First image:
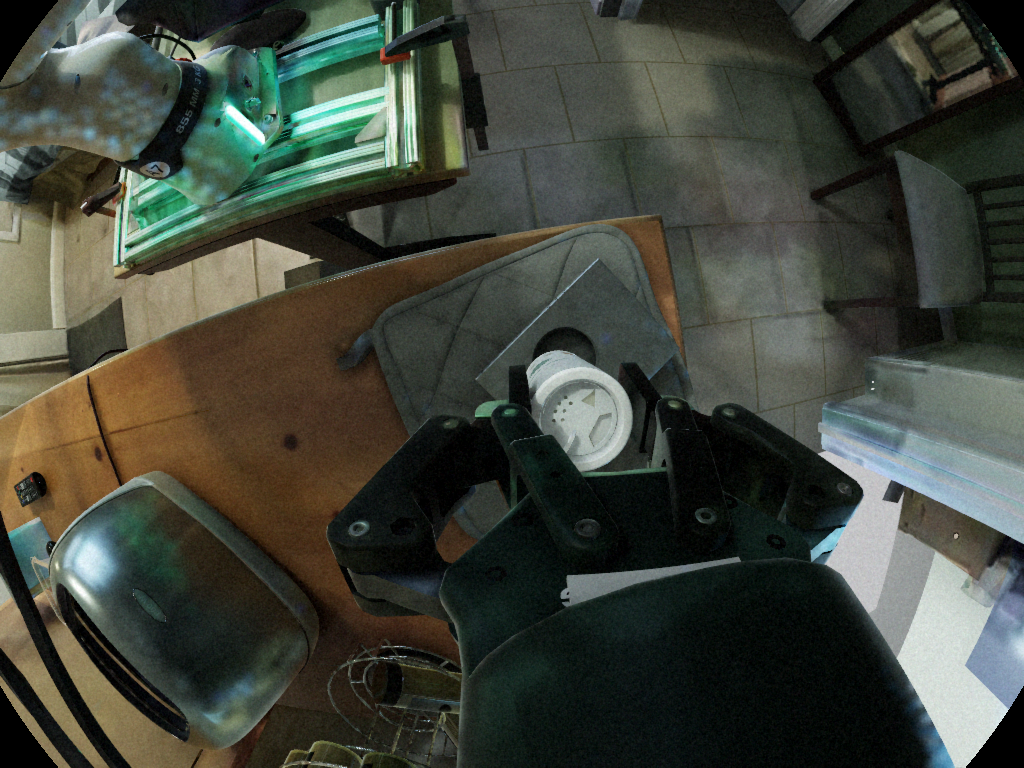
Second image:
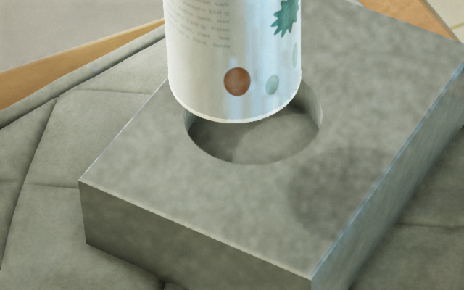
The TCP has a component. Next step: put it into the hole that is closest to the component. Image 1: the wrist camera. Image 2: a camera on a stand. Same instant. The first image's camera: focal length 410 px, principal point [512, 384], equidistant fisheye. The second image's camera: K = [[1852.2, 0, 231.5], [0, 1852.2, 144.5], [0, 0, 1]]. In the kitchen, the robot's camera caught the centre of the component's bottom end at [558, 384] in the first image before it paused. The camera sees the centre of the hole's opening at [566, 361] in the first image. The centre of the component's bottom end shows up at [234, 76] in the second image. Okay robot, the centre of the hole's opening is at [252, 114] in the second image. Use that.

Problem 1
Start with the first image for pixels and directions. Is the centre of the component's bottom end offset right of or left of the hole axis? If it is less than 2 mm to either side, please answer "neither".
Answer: left
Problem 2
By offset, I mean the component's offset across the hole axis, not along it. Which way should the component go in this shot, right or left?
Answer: It should go right.
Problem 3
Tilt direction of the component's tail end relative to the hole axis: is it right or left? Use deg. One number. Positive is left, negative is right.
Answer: 0.0
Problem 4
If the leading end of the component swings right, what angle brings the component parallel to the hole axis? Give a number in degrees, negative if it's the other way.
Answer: 0.0
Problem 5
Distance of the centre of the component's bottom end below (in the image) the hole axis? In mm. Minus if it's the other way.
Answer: 11.4
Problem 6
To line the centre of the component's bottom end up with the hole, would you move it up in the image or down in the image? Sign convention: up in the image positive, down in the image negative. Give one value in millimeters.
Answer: 11.4
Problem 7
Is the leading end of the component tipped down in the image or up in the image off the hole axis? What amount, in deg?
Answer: up, 1.0°
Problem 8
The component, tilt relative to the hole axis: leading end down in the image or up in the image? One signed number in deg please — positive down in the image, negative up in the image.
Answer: -1.0
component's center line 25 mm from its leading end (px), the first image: [562, 392]
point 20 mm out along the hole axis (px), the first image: [570, 364]
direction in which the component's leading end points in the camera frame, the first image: [0.01, -0.17, 0.99]
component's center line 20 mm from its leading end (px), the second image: [233, 29]
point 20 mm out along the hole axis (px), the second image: [251, 69]
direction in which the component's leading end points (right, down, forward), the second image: [0.02, 0.68, 0.73]
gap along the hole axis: 29.7 mm
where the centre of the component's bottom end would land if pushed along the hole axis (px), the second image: [237, 143]
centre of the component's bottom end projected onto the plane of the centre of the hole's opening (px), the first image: [553, 378]
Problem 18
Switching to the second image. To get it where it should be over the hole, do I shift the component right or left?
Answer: right
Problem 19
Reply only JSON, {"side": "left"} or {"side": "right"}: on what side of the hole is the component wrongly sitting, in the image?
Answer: {"side": "left"}
